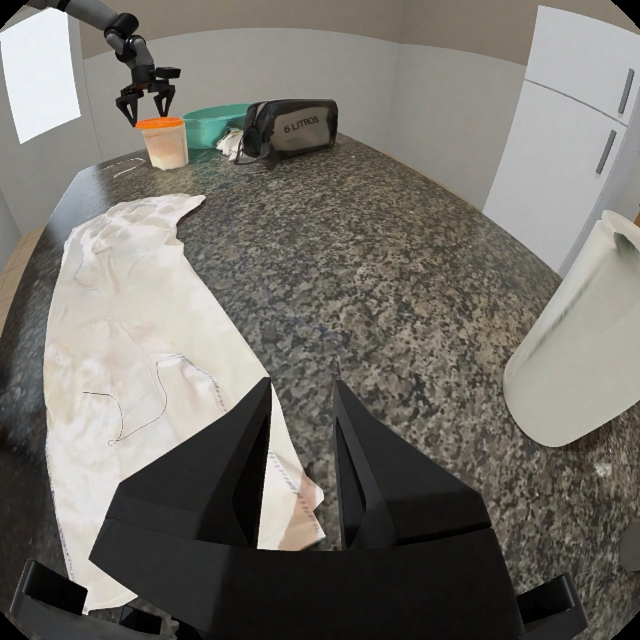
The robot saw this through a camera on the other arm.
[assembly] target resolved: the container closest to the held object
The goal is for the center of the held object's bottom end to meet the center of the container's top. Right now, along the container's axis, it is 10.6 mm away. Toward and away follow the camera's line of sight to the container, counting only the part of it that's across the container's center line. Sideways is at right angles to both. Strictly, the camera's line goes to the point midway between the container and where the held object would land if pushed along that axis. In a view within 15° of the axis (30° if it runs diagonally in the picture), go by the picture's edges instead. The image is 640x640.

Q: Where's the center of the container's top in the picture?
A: [163, 127]
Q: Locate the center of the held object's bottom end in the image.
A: [159, 124]
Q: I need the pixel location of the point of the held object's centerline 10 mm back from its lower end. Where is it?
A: [159, 120]
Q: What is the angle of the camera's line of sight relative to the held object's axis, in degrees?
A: 82
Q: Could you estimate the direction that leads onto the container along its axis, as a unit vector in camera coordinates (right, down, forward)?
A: [-0.06, 0.66, 0.75]
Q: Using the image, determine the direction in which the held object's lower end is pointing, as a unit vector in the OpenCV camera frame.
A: [-0.18, 0.70, 0.69]
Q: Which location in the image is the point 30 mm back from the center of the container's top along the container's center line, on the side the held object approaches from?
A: [161, 115]
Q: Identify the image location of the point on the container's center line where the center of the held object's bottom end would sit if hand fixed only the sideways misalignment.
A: [162, 123]
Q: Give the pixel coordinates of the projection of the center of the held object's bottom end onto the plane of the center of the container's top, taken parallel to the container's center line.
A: [159, 129]
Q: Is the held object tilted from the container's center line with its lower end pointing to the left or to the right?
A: Left
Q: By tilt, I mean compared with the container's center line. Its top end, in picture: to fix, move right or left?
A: left
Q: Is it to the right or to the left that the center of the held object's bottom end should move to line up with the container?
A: Right
